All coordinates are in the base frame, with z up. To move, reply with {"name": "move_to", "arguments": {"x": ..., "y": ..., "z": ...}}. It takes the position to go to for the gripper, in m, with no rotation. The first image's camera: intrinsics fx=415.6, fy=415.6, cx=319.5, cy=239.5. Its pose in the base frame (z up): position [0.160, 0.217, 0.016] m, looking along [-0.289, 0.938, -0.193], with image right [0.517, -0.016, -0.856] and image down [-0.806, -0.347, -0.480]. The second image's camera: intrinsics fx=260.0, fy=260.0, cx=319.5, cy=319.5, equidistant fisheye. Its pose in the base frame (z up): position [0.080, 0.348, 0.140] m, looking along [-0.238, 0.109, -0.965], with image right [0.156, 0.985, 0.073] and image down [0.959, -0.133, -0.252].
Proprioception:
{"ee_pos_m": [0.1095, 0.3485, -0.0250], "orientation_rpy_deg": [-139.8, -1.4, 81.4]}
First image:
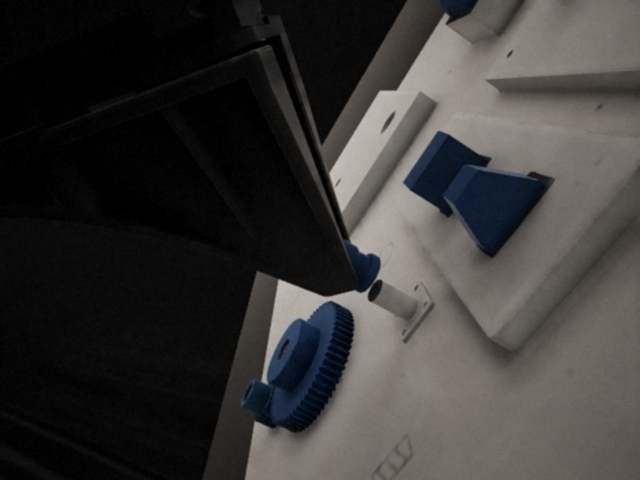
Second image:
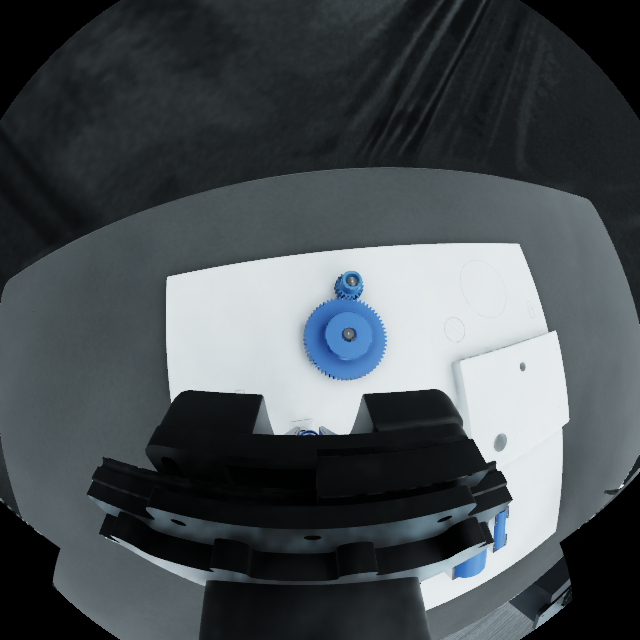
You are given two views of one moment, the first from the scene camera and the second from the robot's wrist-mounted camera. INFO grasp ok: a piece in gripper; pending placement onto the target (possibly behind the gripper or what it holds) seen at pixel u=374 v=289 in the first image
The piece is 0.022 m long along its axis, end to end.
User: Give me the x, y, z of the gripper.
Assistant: [0.1095, 0.3485, -0.0250]
